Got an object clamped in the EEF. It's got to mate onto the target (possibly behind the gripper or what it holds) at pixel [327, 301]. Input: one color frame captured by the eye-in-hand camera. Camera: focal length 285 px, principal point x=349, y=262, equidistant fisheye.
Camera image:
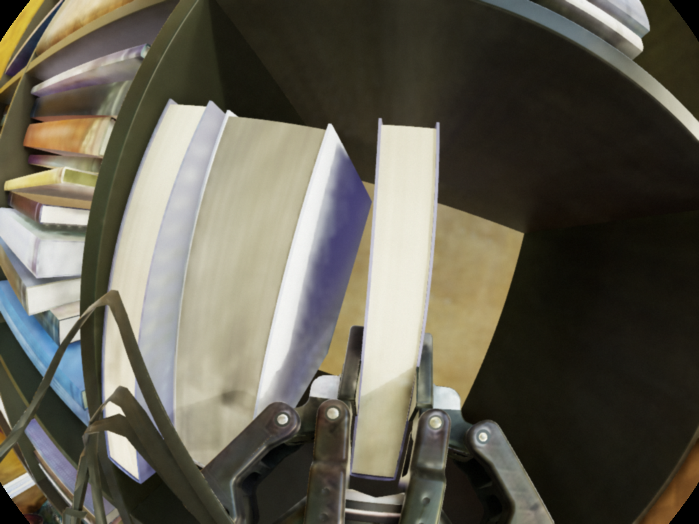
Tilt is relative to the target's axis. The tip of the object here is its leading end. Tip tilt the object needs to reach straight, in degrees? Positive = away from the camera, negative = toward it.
-3.9°

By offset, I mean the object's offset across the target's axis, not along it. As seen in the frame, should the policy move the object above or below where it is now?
Below

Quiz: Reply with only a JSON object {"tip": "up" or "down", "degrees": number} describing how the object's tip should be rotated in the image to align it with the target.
{"tip": "up", "degrees": 11.5}

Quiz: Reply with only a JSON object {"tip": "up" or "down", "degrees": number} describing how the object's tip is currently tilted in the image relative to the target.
{"tip": "down", "degrees": 11.5}
